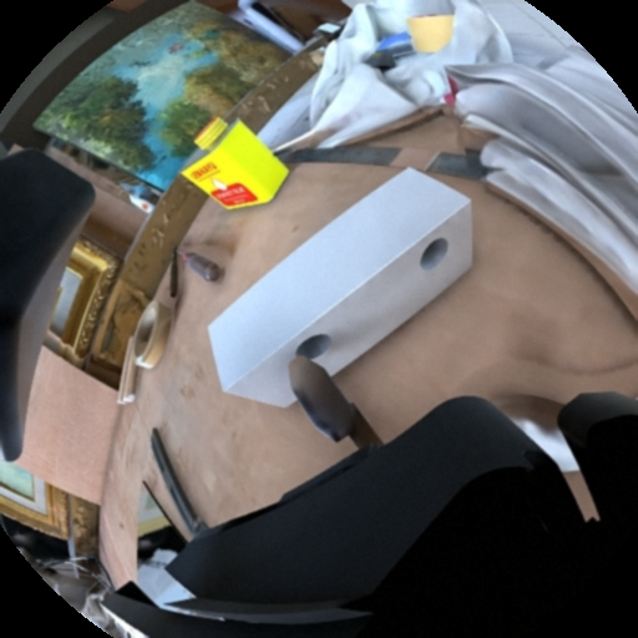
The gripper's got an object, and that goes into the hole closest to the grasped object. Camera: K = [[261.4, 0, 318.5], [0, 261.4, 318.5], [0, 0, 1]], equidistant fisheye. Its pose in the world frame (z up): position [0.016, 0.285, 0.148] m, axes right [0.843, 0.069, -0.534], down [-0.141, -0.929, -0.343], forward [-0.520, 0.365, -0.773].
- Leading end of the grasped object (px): (295, 361)
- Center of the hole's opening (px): (313, 347)
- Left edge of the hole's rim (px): (296, 357)
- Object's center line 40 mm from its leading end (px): (346, 433)
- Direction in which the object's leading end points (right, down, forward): [-0.56, -0.72, 0.42]
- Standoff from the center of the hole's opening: 3.4 mm
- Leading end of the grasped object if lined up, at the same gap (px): (316, 353)
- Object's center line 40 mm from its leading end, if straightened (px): (334, 437)
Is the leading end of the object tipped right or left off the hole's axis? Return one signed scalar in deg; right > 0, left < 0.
-7
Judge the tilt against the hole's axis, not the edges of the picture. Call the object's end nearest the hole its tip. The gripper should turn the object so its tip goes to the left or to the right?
So the tip goes to the right.
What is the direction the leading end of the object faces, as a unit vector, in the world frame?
[-0.59, 0.78, 0.22]
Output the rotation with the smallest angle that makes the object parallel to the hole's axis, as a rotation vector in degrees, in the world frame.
[-11, -7, -2]
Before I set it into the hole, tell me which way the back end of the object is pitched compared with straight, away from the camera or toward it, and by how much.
Away from the camera by 11°
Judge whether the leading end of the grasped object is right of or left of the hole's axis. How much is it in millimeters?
Left, 10.5 mm
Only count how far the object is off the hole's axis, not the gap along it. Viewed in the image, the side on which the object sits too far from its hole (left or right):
Left
